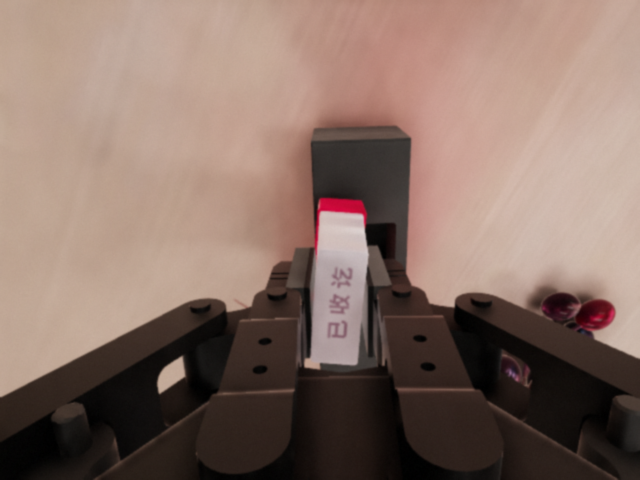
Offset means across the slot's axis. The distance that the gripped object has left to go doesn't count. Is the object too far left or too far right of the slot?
left
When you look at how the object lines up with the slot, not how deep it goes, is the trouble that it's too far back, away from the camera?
No
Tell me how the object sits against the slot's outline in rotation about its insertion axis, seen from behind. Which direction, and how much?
Clockwise, 6.3 degrees
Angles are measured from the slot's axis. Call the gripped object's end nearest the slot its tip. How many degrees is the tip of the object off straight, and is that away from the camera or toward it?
5.3°, away from the camera
